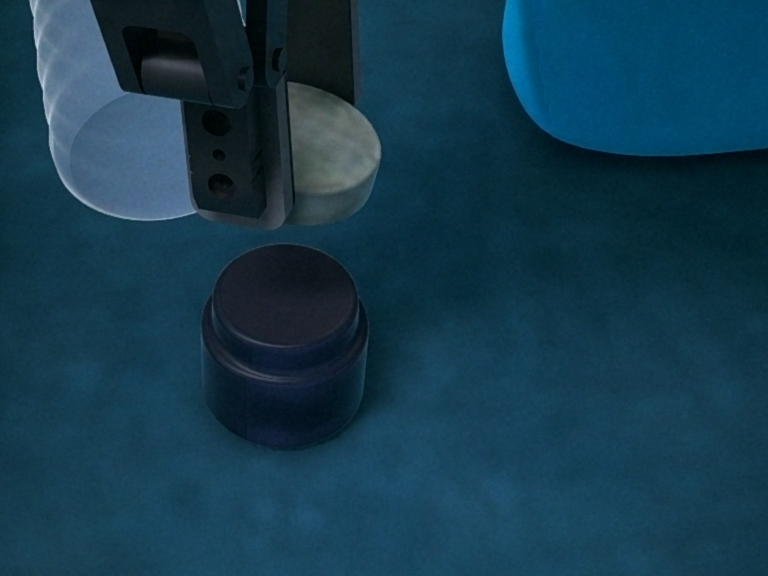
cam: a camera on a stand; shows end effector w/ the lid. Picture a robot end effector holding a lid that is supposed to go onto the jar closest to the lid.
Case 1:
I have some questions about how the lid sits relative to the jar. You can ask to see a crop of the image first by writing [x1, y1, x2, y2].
[150, 70, 490, 410]
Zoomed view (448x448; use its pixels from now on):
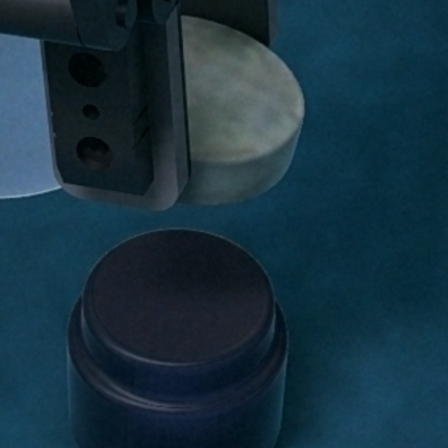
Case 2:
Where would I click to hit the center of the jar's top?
(179, 294)
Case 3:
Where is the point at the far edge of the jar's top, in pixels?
(181, 224)
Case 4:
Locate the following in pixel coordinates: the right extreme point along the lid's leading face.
(292, 149)
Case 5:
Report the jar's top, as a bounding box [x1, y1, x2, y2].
[83, 224, 274, 366]
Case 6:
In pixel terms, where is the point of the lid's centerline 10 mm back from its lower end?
(190, 86)
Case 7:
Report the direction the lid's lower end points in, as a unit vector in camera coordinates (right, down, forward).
[-0.22, 0.73, 0.65]
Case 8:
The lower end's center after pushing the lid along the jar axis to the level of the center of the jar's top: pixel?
(175, 259)
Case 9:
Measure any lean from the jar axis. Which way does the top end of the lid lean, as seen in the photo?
Right
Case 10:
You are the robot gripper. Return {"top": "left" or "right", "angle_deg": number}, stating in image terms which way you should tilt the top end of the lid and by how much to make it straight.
{"top": "left", "angle_deg": 10}
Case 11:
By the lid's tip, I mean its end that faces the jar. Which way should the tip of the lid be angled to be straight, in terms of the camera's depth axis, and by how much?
Away from the camera, 6°
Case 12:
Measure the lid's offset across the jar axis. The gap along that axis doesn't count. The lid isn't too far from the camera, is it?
Yes, it is.
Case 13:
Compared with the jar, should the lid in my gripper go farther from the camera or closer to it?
It should go closer to the camera.
